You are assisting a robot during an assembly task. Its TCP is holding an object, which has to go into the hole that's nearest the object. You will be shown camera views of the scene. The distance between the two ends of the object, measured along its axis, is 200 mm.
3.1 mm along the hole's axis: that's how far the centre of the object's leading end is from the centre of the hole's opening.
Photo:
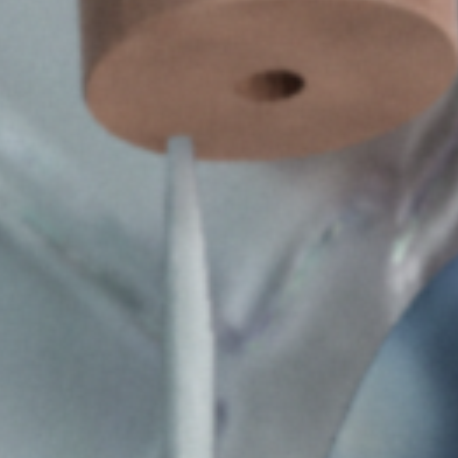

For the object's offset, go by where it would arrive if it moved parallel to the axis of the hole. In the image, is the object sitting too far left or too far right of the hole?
Left
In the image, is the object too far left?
Yes
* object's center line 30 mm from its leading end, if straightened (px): (193, 403)
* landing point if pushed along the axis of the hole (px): (178, 115)
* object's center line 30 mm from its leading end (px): (188, 397)
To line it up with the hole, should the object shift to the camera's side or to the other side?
the camera's side
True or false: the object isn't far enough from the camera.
False
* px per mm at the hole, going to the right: 9.3
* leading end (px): (180, 141)
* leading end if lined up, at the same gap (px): (271, 113)
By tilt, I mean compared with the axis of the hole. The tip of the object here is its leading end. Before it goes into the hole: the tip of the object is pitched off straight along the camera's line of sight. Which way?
Away from the lens
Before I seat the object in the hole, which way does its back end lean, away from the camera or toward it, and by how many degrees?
Toward the camera, by 4 degrees.
